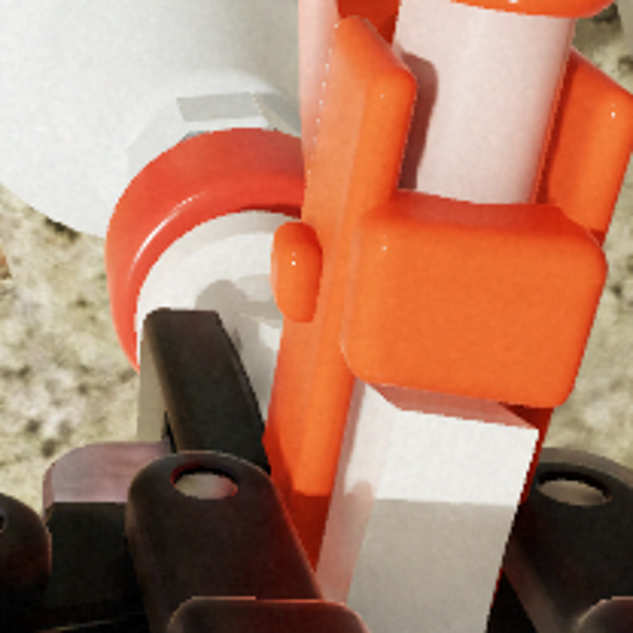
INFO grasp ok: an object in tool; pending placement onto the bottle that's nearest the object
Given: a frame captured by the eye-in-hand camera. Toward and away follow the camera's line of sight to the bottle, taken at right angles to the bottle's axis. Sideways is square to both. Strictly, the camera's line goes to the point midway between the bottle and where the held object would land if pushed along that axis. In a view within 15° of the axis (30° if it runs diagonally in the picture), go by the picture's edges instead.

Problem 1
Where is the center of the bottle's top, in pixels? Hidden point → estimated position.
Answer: [225, 205]
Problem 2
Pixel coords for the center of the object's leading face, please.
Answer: [237, 250]
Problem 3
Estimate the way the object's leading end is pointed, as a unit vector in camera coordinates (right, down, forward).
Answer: [0.05, -0.41, 0.91]
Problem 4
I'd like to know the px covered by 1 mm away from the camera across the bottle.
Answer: 6.6
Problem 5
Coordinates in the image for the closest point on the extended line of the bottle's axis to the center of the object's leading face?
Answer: [253, 280]
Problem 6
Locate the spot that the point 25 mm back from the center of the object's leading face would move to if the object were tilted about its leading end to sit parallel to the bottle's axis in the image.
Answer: [269, 340]
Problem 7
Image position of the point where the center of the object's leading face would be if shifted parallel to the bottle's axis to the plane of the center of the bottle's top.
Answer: [211, 178]
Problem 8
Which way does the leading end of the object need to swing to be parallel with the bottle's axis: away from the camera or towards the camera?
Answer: Away
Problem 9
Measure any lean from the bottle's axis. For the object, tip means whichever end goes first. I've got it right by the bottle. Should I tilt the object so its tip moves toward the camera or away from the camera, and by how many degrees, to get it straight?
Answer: Tip away from the camera, 2°
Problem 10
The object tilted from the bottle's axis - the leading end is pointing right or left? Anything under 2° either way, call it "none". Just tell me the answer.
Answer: none
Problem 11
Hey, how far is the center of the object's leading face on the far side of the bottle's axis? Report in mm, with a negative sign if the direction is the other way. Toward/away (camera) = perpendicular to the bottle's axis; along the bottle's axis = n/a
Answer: -5
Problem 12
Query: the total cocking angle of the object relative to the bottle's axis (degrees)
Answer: 2
